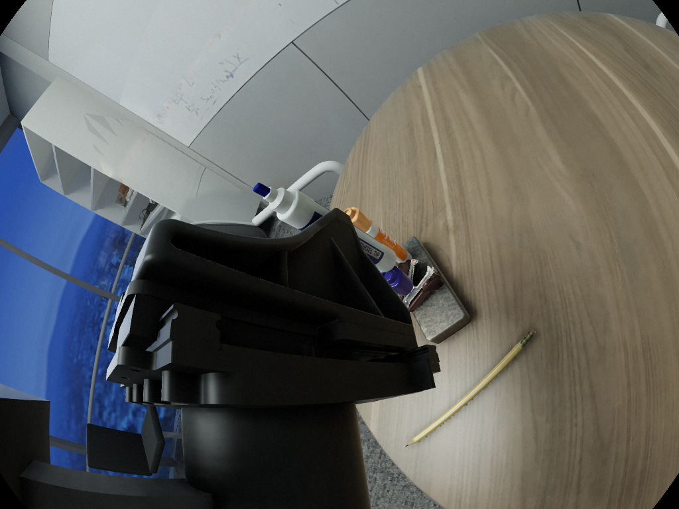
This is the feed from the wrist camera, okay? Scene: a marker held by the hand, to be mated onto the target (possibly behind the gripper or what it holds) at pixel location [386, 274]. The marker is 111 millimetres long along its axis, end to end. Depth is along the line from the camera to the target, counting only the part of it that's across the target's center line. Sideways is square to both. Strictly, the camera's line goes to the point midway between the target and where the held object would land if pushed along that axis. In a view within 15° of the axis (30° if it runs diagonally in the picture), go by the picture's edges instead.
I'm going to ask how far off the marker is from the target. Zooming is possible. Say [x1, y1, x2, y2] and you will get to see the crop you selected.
[330, 220, 430, 320]
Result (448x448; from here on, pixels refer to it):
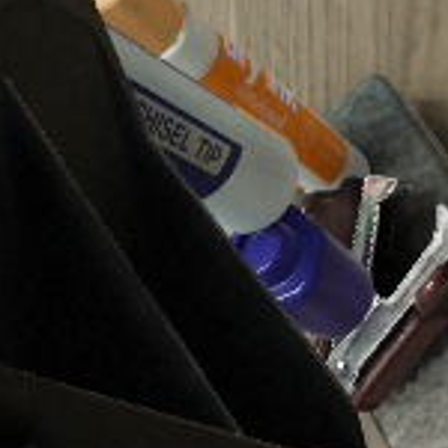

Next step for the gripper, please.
Swing the marker's back end 4° up in the image, pivoting on its leading end. Shift the marker 8 mm down in the image and 4 mm closer to the camera. Then slide it straight on.

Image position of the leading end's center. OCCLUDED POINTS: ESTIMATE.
(253, 182)

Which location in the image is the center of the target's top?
(253, 244)

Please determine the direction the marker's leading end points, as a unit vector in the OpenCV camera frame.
[0.66, 0.33, 0.67]

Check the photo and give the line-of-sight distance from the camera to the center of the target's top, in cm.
20.2 cm

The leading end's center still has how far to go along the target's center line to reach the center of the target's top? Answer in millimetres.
4 mm

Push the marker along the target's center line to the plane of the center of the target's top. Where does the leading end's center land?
(264, 190)

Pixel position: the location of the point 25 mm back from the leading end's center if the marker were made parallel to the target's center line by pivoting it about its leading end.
(165, 119)

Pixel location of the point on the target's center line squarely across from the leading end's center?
(241, 237)
